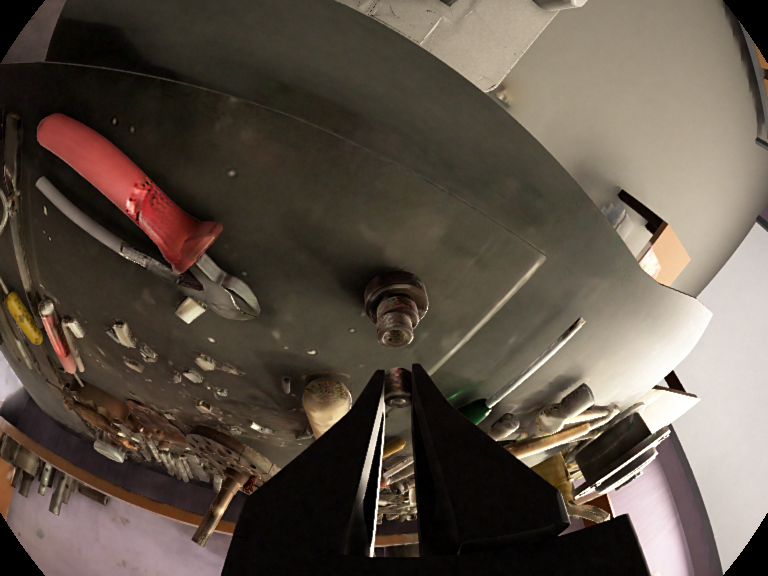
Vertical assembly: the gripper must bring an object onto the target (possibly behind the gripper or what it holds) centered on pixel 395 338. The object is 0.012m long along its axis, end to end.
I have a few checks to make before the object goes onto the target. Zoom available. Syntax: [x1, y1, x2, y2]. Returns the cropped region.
[350, 290, 470, 410]
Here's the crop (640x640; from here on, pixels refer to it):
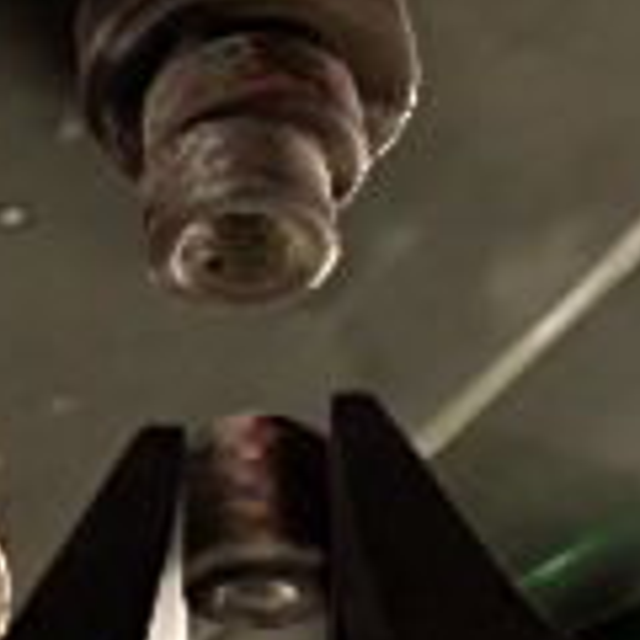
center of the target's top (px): (242, 258)
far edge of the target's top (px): (249, 319)
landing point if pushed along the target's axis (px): (232, 244)
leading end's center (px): (257, 450)
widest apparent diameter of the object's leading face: 156 px
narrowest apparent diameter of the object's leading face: 84 px
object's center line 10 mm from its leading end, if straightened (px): (271, 568)
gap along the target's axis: 19.9 mm

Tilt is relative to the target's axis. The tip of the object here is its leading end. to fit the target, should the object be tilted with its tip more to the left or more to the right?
left

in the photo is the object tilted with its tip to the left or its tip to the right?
right
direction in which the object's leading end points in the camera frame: [0.02, -0.66, 0.75]
